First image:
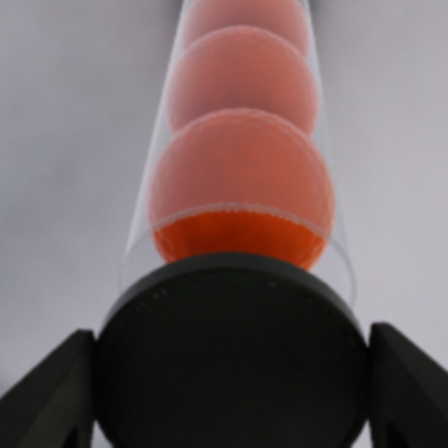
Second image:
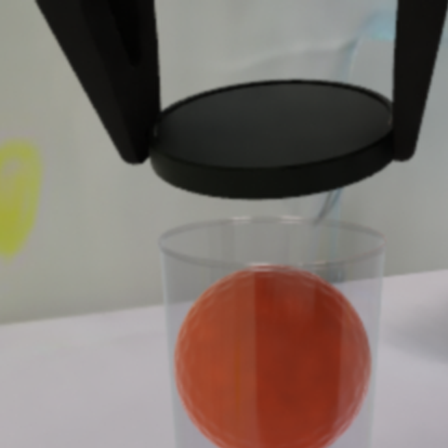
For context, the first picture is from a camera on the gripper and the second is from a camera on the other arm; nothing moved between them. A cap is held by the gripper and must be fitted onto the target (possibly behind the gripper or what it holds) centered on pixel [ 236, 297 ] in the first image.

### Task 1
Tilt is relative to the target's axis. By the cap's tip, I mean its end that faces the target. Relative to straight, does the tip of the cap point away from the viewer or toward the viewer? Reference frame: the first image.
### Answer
away

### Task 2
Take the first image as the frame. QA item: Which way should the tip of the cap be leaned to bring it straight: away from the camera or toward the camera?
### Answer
The tip should be leaned 15.1° toward the camera.
